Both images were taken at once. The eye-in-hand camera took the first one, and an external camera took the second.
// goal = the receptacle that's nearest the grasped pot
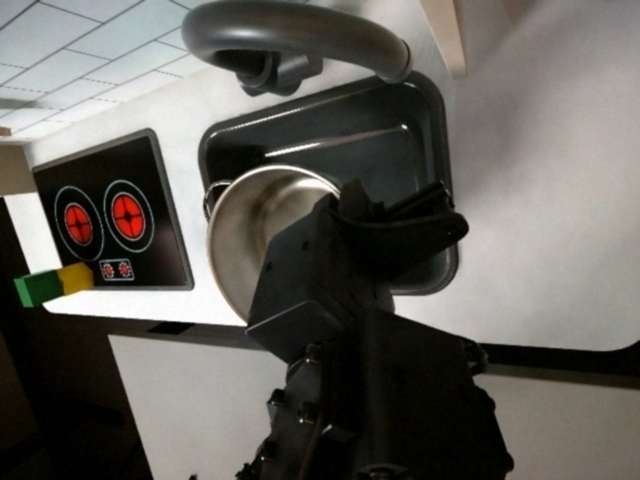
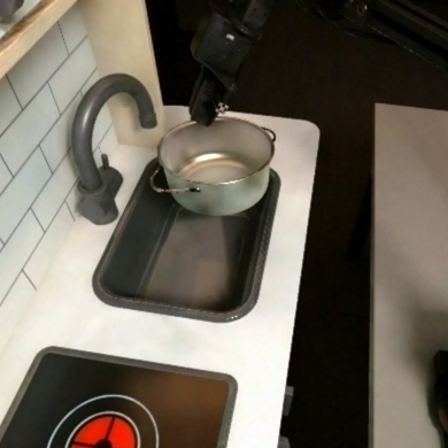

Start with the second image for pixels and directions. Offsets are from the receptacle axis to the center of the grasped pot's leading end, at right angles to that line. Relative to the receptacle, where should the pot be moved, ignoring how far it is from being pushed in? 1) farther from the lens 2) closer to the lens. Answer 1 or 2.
2
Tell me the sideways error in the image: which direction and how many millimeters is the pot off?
Right, 31.6 mm
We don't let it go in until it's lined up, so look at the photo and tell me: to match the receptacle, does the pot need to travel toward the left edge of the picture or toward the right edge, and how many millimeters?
Toward the left edge, 31.6 mm
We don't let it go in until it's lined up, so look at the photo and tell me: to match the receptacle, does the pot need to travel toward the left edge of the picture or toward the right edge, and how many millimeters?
Toward the left edge, 31.6 mm
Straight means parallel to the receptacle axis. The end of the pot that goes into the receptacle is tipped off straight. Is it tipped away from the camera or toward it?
toward
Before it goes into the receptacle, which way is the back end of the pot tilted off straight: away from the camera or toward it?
The back end is tilted 4° away from the camera.
